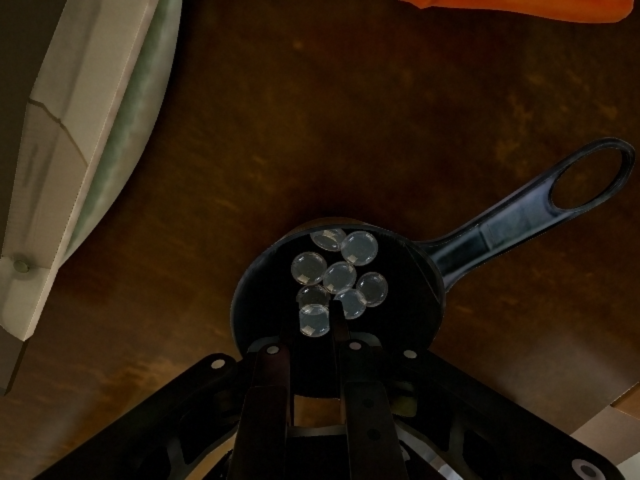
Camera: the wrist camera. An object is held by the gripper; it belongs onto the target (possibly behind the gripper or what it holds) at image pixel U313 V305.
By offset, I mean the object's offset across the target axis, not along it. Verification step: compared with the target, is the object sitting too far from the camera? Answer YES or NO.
YES

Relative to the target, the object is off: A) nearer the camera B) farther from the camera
B

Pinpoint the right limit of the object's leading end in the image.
(331, 315)

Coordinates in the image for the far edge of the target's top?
(314, 314)

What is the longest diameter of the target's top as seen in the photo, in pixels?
21

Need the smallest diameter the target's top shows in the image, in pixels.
18

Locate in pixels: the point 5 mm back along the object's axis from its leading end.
(314, 322)

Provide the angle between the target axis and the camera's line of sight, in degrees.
34.9

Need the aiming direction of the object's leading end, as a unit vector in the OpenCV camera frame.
[-0.03, -0.36, 0.93]

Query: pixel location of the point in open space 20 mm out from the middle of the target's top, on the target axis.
(315, 330)

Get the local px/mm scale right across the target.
1.9

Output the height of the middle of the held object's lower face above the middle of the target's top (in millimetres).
3.0

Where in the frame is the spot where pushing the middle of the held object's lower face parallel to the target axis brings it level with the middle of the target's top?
(314, 312)

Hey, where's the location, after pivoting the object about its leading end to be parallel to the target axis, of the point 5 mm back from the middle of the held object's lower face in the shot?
(314, 322)
